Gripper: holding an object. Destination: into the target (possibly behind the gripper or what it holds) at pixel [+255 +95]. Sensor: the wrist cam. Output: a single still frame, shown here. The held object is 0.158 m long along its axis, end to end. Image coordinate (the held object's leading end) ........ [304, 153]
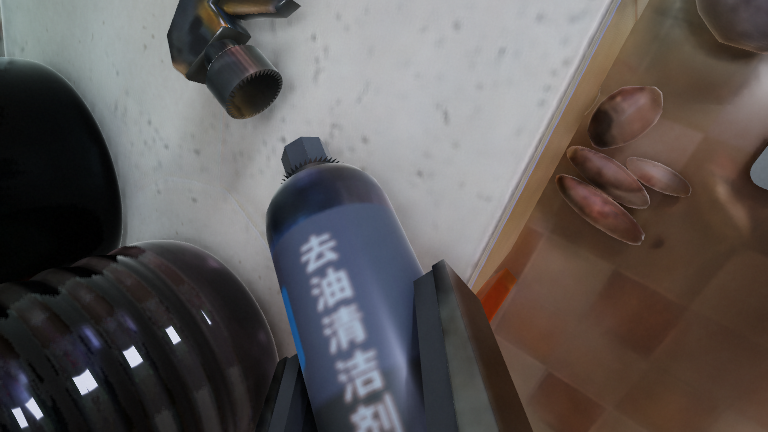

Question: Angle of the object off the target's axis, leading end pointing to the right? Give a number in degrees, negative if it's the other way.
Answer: 15
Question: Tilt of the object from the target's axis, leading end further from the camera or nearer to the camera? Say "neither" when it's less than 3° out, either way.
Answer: Further
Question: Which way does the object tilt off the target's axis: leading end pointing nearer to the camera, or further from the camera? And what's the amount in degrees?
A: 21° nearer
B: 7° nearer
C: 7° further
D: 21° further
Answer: D
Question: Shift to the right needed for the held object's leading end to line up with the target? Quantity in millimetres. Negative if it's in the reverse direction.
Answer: -0.2
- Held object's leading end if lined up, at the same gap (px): [304, 153]
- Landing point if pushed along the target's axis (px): [255, 95]
